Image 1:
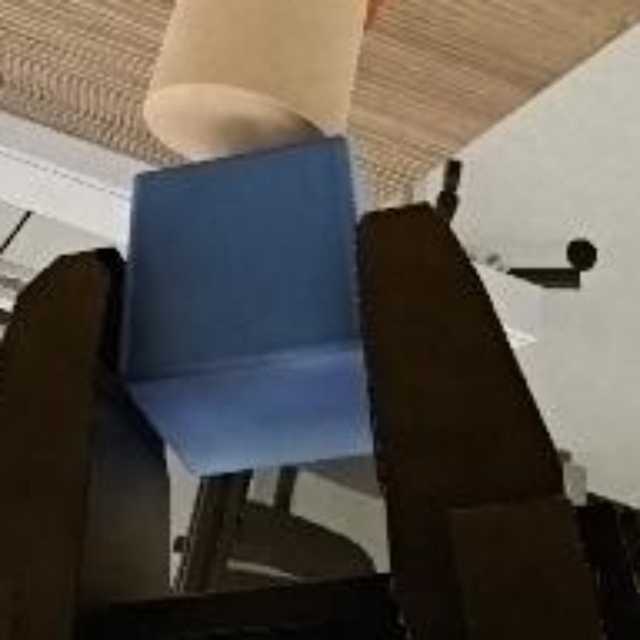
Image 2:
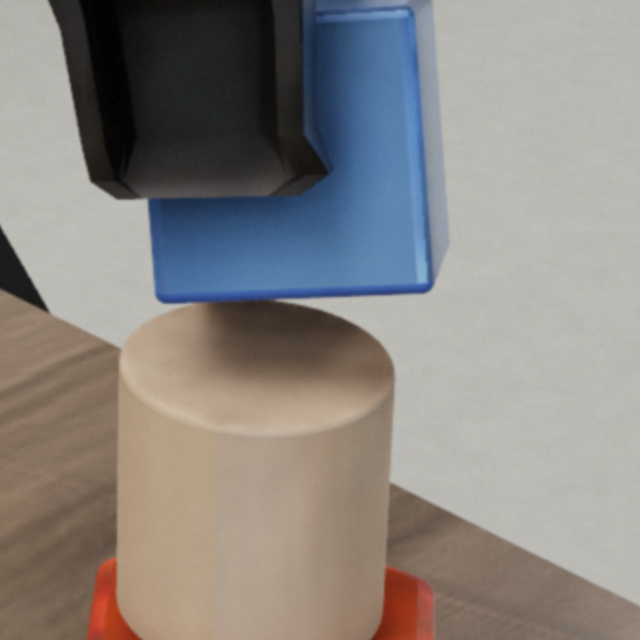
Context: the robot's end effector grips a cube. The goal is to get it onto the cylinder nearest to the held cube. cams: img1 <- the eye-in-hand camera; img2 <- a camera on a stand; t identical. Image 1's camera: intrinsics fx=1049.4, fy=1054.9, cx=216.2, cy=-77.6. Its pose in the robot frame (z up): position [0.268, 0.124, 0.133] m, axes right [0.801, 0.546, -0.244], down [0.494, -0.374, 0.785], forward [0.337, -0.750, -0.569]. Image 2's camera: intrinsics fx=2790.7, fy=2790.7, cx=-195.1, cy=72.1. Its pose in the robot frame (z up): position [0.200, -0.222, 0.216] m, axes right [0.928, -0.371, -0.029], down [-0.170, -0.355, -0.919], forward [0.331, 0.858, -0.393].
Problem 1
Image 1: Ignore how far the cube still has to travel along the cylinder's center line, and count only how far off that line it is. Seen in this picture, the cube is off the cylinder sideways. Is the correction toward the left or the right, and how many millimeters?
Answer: Toward the left, 5.8 mm
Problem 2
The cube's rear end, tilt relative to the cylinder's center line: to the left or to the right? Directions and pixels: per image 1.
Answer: right
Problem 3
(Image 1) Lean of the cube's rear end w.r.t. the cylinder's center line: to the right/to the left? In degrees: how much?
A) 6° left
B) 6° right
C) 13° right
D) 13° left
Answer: C
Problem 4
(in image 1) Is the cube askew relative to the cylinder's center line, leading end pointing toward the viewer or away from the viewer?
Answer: away
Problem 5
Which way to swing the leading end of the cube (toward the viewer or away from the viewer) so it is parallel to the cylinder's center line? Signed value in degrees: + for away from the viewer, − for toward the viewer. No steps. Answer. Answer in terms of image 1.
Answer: -15
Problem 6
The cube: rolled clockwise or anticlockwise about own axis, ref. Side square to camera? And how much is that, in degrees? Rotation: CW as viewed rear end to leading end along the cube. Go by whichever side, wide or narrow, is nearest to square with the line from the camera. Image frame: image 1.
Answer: 14° anticlockwise
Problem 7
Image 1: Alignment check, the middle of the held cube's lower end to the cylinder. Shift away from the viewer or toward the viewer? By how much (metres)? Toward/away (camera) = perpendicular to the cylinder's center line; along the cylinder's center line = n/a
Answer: 0.0026 m toward
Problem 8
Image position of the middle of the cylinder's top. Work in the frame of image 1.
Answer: [238, 139]
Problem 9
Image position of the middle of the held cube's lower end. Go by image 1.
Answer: [263, 210]
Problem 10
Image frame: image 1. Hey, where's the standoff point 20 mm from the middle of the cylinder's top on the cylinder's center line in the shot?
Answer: [203, 276]
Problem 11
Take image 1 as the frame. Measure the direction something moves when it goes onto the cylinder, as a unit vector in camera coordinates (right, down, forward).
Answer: [0.24, -0.79, 0.57]
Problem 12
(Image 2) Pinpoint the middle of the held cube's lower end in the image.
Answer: [307, 277]
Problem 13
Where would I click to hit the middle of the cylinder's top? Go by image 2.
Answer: [256, 360]
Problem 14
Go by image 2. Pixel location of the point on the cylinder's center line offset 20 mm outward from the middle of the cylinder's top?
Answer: [262, 189]
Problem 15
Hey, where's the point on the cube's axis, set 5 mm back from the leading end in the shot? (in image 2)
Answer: [304, 230]
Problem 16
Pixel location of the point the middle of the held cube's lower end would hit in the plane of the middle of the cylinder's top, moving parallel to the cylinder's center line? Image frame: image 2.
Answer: [304, 345]
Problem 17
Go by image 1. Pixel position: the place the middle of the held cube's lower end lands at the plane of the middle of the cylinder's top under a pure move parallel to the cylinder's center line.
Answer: [276, 156]
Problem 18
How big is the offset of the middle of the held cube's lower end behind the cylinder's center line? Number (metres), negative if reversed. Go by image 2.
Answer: 0.0039
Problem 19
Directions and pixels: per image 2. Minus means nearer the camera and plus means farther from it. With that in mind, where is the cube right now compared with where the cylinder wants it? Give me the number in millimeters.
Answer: +3.9 mm
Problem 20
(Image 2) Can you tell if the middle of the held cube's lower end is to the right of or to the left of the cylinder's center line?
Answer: right
